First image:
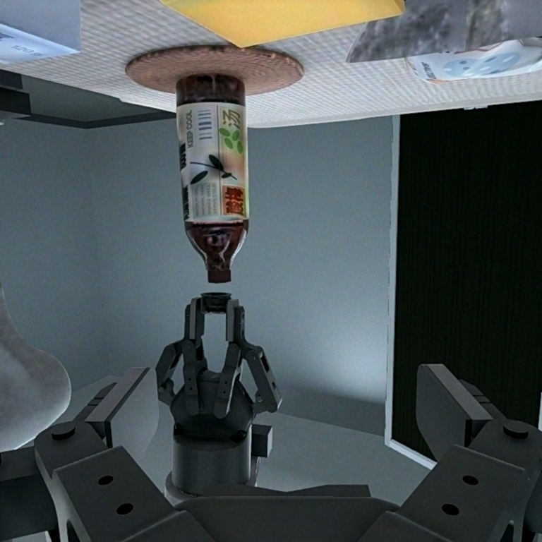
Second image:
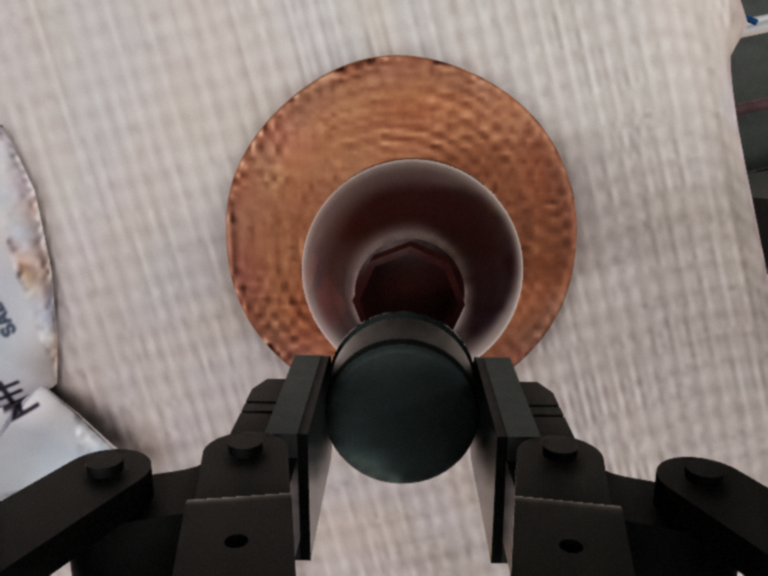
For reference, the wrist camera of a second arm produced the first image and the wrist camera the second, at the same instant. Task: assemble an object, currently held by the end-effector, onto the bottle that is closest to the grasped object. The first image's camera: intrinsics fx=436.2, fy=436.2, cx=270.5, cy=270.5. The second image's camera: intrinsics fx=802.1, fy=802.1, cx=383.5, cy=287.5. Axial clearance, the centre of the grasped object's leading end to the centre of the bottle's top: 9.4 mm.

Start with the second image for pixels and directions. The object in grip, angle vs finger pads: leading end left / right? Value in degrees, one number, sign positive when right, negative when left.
1
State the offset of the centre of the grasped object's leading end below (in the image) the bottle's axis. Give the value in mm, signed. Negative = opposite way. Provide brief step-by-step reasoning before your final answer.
Leading end at (402, 380), bottle at (408, 302)
Gap along the axis ≈ 9.4 mm
Pushed straight on, it lands at (403, 369)
Its miss has a component of 67.2 px down in the image
Scale that way ≈ 4.58 px/mm
Offset = 67.2 / 4.58 = 14.7 mm
=> 14.7
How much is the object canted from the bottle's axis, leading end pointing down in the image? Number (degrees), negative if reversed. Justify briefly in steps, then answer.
Leading end at (402, 380)
10 mm back along its center line: (401, 399)
If it were straight, that would be at (400, 394)
The difference has a component of 5.7 px down in the image
At about 5.06 px/mm, that's 5.7 / 5.06 = 1.1 mm
Its rear end leans asin(1.1 / 10) = 6° that way, so its leading end points up in the image
=> -6
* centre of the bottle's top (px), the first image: (219, 281)
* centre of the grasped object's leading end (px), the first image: (216, 293)
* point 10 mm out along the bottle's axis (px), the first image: (219, 291)
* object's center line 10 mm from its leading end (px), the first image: (216, 304)
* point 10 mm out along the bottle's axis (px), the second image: (407, 310)
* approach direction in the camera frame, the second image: [0.05, -0.14, 0.99]
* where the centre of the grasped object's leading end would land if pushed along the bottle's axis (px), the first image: (215, 284)
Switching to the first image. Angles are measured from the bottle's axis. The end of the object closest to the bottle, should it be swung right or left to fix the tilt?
It should be swung left.
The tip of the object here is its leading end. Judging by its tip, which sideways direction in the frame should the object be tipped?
Left
